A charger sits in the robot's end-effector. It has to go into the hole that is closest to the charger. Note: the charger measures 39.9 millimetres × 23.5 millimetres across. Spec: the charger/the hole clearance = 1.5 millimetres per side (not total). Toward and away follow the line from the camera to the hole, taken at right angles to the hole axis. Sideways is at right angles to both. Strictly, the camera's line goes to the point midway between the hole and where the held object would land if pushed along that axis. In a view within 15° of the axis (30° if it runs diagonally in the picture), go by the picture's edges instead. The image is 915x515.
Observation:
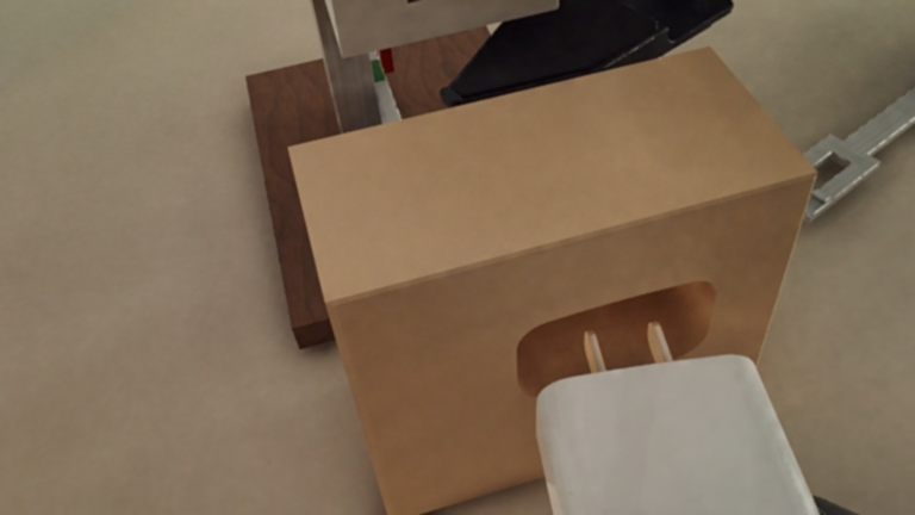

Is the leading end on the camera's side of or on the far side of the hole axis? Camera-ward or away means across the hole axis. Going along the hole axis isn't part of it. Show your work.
Leading end at (619, 331), hole at (616, 341)
Gap along the axis ≈ 2.8 mm
Pushed straight in, it lands at (614, 320)
Its miss has a component of 19.1 px towards the camera
Scale that way ≈ 2.7 px/mm
Offset = 19.1 / 2.7 = 7.1 mm
Final answer: camera's side
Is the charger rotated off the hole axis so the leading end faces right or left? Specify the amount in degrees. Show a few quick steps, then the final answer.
Leading end at (619, 331)
30 mm back along its center line: (663, 467)
If it were straight, that would be at (688, 461)
The difference has a component of 24.6 px left
At about 5.78 px/mm, that's 24.6 / 5.78 = 4.3 mm
Its rear end leans asin(4.3 / 30) = 8° that way, so its leading end points right
Final answer: 8° right
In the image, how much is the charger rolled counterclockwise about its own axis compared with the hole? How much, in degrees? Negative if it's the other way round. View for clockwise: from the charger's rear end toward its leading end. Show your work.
Across its leading end, its midline runs from (584, 336) to (655, 326)
Matched to the hole, that would run from (584, 336) to (655, 325)
So it's rolled about 1° clockwise
Final answer: -1
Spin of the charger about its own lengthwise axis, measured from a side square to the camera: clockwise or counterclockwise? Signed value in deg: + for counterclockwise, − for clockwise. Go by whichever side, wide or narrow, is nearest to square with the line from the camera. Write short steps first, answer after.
Across its leading end, its midline runs from (584, 336) to (655, 326)
Square to the camera, that would run from (585, 341) to (655, 320)
So it's rolled about 15° clockwise
Final answer: -15
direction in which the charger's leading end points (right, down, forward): [-0.13, -0.73, 0.67]
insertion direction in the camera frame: [-0.28, -0.70, 0.66]
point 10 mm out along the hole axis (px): (635, 379)
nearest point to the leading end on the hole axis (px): (621, 351)
